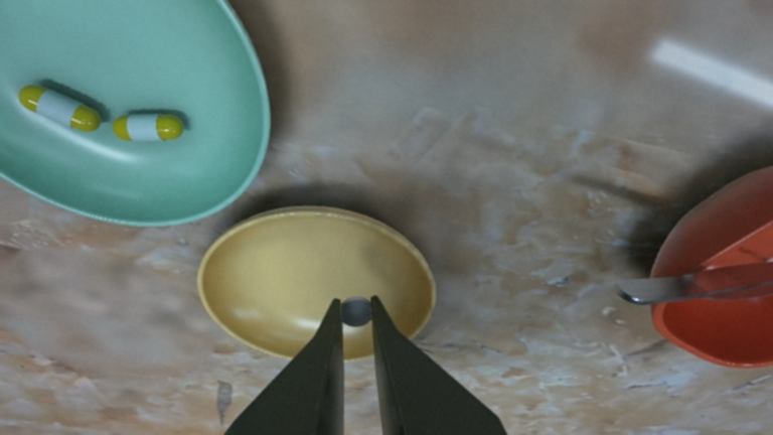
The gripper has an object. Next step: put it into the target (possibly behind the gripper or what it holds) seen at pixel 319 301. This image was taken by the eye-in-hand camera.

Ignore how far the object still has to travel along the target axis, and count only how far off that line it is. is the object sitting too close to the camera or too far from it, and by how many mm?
too close to the camera, 14.7 mm
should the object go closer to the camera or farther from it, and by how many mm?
farther from the camera, 14.7 mm
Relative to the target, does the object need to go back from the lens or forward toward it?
Back from the lens, 14.7 mm.
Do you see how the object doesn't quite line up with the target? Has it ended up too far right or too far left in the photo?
It's ended up too far right.
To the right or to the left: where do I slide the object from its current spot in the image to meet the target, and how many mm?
To the left, 14.8 mm
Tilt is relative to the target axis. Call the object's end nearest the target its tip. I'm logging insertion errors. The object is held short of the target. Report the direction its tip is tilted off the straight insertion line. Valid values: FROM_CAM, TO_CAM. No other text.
FROM_CAM
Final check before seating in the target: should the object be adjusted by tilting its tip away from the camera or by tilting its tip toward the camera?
It should be adjusted by tilting its tip 13° toward the camera.
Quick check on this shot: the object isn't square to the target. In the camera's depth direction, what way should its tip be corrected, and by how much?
Toward the camera, 13°
